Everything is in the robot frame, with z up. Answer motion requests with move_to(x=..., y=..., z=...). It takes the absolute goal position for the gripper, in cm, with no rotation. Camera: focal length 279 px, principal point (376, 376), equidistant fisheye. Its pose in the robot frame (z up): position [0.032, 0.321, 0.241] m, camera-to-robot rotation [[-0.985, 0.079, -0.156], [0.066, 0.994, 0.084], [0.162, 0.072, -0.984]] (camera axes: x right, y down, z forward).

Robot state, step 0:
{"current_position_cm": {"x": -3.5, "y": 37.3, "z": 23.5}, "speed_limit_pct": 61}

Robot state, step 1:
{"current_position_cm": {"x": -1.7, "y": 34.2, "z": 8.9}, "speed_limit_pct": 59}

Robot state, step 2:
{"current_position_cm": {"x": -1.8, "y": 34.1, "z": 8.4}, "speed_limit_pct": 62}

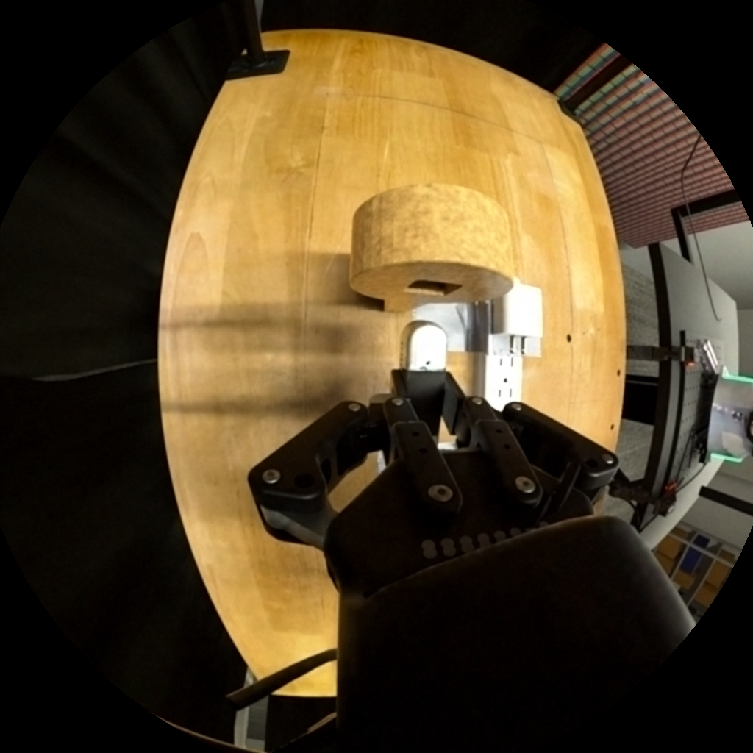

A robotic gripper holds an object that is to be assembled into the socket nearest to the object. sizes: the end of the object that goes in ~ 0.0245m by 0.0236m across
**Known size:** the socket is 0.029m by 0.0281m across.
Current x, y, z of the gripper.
{"x": -1.8, "y": 34.1, "z": 8.4}

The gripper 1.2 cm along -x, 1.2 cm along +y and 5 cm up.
move_to(x=-3.0, y=35.3, z=13.4)

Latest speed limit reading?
62%
